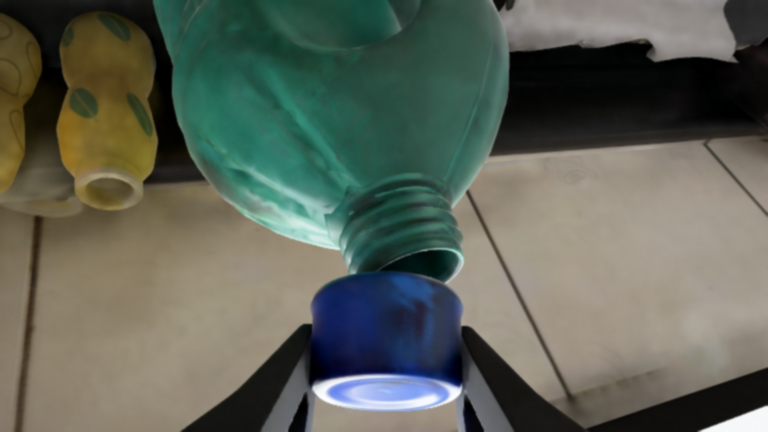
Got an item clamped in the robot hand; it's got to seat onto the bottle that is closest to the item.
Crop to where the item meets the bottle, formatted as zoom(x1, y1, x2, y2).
zoom(250, 112, 570, 432)
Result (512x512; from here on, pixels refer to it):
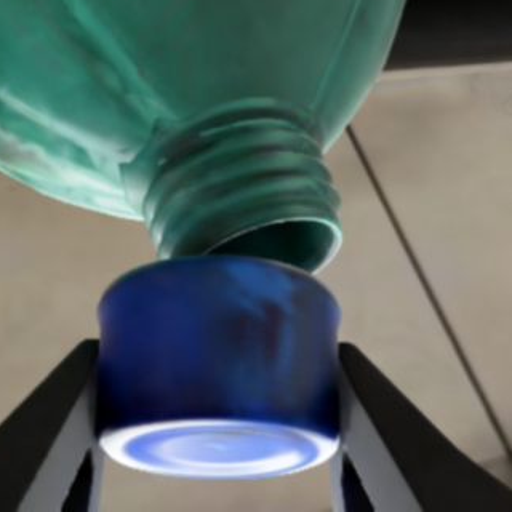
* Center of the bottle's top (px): (262, 264)
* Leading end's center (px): (219, 308)
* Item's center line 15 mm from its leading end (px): (217, 412)
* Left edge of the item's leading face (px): (103, 315)
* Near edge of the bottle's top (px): (251, 225)
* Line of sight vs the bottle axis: 66°
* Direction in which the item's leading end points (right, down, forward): [0.02, -0.83, 0.56]
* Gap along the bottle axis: 7 mm
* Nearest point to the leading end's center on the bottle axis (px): (276, 303)
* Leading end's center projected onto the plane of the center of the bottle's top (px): (205, 268)
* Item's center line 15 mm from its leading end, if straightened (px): (251, 408)

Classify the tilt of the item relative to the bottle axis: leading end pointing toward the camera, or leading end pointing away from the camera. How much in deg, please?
3° away

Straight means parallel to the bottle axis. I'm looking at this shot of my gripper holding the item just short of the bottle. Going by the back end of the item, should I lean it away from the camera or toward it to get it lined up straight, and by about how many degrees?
Away from the camera, 3°

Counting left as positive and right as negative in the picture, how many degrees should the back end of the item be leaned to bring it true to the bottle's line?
-17°

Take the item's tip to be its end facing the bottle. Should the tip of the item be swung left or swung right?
It should be swung left.

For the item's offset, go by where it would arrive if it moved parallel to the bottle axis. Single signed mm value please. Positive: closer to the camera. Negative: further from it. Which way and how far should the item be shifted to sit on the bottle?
-6

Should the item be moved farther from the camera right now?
Yes
